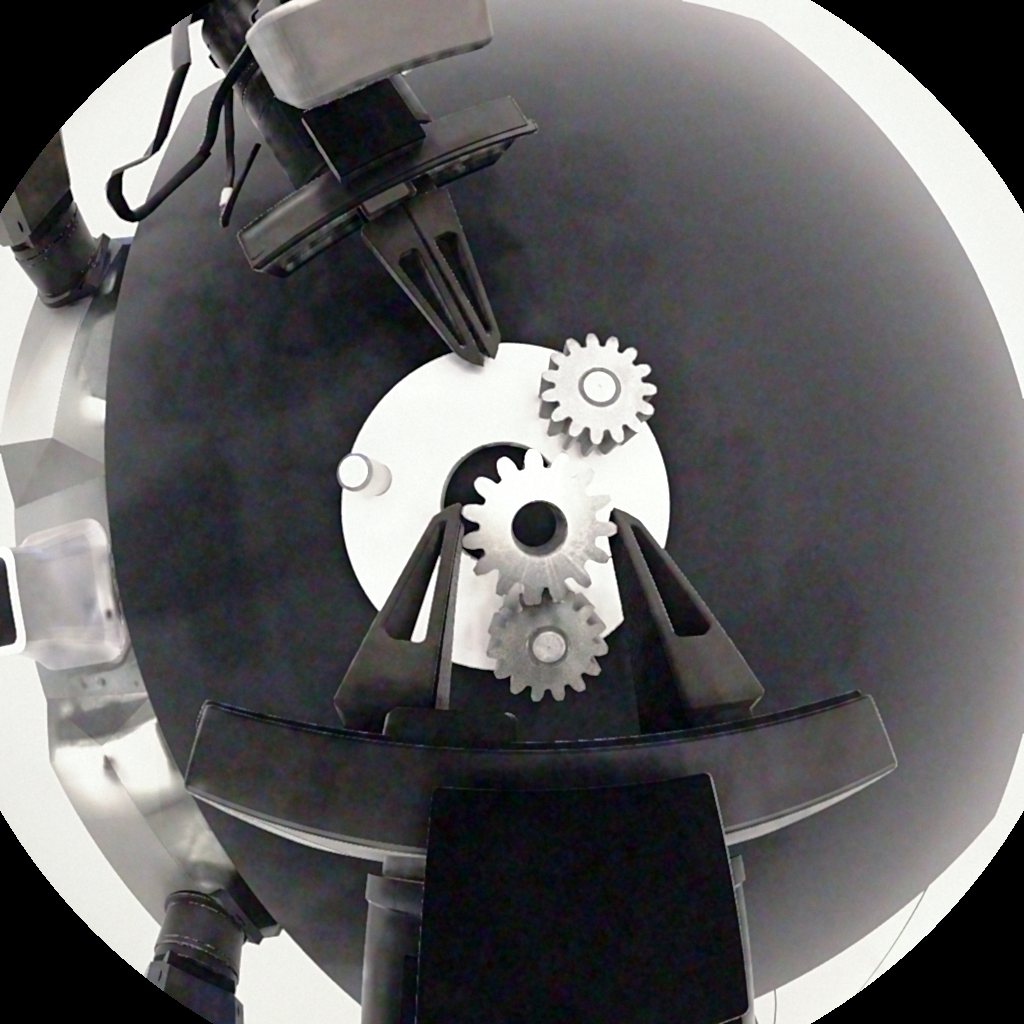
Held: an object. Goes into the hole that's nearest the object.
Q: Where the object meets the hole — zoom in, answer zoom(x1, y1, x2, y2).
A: zoom(350, 390, 650, 690)
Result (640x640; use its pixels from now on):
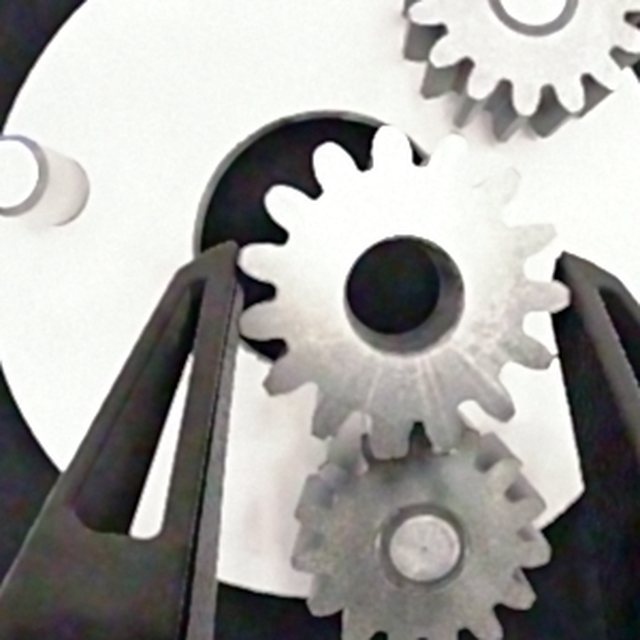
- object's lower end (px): (391,286)
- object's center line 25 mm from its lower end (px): (403,294)
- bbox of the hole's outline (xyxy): [193, 109, 460, 375]
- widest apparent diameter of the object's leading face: 271 px
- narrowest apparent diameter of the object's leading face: 268 px
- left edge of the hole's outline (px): (191,242)
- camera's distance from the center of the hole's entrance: 16.1 cm
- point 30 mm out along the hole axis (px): (315,230)
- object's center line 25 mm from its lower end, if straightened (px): (397,285)
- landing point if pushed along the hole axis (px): (387,287)
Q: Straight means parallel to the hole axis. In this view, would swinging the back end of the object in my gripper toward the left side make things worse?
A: No
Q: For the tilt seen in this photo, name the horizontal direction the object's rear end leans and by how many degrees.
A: Right, 1.7°
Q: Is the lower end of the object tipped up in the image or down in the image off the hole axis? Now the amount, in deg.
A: up, 2.5 degrees
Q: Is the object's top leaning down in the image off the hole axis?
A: yes
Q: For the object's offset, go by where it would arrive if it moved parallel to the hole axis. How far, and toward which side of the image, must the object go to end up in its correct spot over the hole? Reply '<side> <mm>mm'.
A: left 12mm
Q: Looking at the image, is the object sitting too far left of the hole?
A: No
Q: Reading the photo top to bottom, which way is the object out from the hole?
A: Toward the bottom
